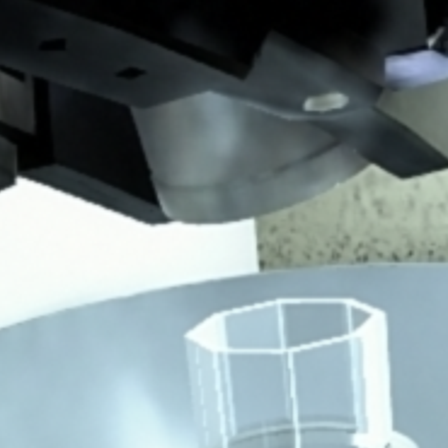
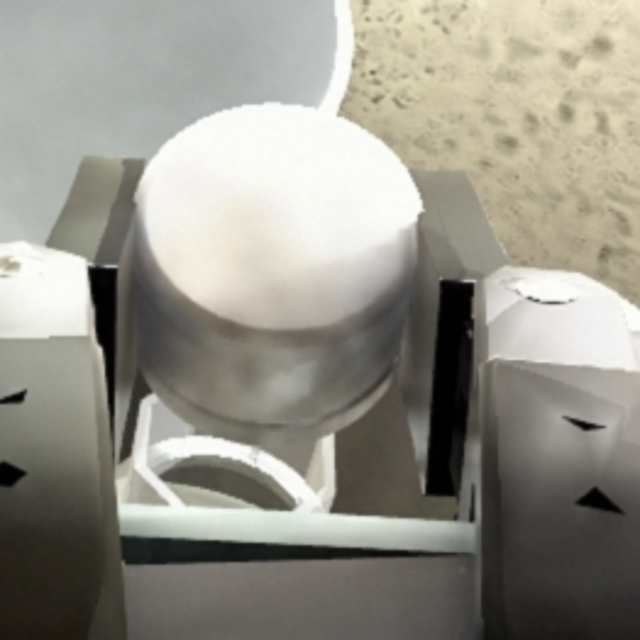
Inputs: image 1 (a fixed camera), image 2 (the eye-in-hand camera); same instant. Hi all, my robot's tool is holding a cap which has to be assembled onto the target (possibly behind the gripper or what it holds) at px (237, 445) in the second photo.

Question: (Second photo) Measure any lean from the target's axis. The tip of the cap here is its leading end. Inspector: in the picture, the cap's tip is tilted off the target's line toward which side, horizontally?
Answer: Right
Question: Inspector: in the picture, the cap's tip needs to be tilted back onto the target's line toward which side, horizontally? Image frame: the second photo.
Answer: Left
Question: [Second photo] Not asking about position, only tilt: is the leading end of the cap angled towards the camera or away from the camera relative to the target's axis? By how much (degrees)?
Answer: 16° away
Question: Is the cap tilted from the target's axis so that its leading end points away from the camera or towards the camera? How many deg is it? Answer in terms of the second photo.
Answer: 16° away
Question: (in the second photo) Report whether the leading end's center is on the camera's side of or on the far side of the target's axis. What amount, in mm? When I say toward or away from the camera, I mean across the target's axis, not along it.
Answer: 2.1 mm to the far side
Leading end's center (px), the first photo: (278,164)
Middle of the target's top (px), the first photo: (284,323)
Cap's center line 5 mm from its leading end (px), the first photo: (267,128)
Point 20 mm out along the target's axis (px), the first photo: (272,171)
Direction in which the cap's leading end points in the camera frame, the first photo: [0.36, 0.77, 0.53]
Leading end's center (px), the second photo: (268,319)
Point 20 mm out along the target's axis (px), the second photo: (266,335)
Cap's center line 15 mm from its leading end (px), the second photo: (274,250)
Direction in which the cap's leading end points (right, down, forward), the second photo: [-0.02, 0.59, 0.81]
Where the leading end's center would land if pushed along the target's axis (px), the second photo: (238,431)
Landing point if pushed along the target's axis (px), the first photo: (291,319)
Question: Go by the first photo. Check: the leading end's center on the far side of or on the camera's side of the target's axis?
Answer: Far side
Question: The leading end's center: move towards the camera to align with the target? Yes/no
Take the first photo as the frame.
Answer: Yes
